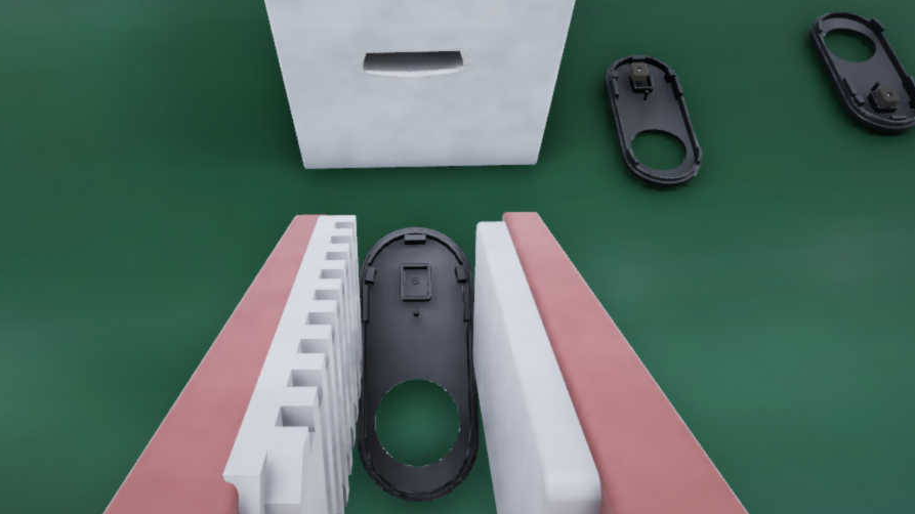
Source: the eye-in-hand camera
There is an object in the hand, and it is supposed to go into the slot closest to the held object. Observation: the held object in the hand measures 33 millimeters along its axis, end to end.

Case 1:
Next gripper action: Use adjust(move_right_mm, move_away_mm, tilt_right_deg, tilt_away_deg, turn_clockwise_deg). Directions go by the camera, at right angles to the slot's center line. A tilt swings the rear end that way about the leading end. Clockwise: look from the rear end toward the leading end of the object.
adjust(0.1, 3.3, 0, -18, 0)
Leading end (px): (415, 226)
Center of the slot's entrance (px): (413, 64)
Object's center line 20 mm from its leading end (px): (416, 388)
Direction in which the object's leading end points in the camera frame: [-0.01, -0.97, 0.23]
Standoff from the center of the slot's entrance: 33 mm
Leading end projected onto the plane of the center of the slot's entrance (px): (411, 47)
